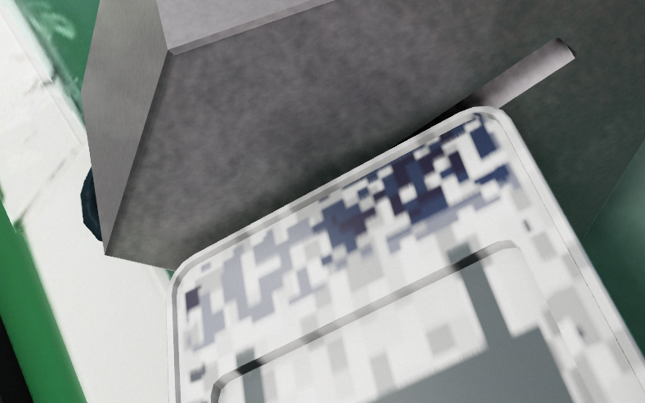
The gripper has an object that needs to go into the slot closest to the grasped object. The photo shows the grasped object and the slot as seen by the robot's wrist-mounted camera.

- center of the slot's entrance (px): x=397, y=159
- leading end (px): x=328, y=194
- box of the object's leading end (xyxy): [178, 102, 490, 275]
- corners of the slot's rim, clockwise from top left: x=243, y=247, x=556, y=36, x=579, y=55, x=273, y=255
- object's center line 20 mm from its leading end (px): x=346, y=269
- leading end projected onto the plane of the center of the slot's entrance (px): x=323, y=179
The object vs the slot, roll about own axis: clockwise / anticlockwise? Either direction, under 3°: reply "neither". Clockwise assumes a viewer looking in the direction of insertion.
clockwise
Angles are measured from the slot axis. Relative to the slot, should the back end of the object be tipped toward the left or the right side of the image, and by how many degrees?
Toward the right side, 3 degrees
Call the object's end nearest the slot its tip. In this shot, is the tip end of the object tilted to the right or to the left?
It's tilted to the right.
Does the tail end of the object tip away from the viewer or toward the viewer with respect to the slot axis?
toward
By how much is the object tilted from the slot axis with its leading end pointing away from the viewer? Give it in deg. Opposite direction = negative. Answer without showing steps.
+17
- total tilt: 17°
